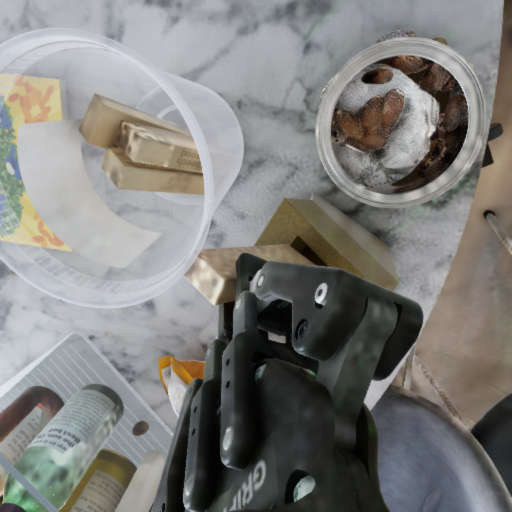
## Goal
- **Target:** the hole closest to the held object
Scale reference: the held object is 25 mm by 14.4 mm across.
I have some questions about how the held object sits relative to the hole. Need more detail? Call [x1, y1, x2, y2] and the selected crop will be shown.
[170, 170, 360, 360]
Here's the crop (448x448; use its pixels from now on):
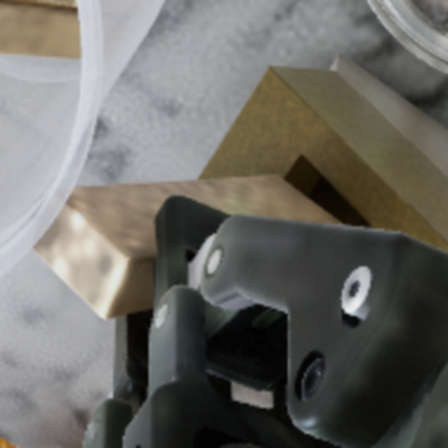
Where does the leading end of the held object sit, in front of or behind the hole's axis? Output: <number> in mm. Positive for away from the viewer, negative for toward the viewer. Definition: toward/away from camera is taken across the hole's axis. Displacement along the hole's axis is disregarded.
2.3
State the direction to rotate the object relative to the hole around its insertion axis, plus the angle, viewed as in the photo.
clockwise, 10°
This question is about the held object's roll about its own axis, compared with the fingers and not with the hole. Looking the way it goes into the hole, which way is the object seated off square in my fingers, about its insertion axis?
Counterclockwise
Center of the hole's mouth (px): (318, 215)
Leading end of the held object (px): (300, 224)
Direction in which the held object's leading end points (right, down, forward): [0.65, -0.06, 0.76]
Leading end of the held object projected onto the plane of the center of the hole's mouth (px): (311, 223)
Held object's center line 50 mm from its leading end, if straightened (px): (162, 242)
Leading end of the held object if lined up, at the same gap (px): (307, 216)
